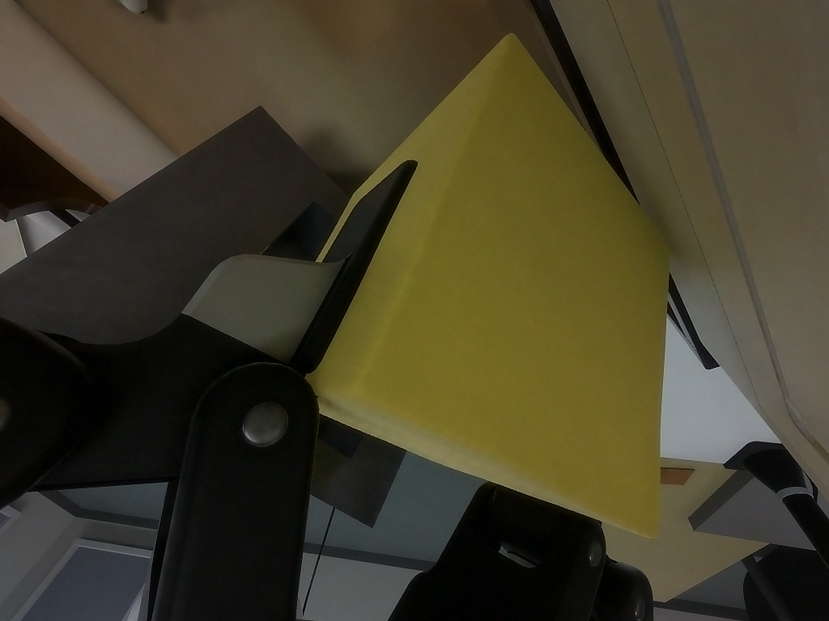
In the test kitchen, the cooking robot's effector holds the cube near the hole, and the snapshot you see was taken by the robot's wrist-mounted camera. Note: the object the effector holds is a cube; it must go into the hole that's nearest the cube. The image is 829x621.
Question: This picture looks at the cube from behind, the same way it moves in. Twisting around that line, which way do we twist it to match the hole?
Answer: Clockwise.
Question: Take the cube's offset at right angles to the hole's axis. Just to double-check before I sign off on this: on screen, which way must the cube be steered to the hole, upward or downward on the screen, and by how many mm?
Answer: Upward, 6.0 mm
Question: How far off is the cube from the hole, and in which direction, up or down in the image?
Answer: 6.0 mm down
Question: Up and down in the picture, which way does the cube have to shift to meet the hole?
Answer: Up
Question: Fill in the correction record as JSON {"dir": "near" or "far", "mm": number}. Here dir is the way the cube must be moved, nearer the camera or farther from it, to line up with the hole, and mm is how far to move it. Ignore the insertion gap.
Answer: {"dir": "near", "mm": 8.8}
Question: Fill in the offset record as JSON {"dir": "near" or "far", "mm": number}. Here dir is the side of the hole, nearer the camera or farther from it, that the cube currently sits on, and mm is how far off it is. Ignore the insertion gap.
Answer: {"dir": "far", "mm": 8.8}
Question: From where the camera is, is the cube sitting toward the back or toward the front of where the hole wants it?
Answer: back
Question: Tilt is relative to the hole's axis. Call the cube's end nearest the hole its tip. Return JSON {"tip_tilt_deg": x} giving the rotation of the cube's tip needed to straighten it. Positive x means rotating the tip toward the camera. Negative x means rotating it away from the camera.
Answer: {"tip_tilt_deg": 5}
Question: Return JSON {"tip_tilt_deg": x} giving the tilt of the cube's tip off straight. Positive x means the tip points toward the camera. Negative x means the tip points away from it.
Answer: {"tip_tilt_deg": -5}
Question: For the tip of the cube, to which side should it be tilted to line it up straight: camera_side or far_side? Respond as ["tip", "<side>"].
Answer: ["tip", "camera_side"]
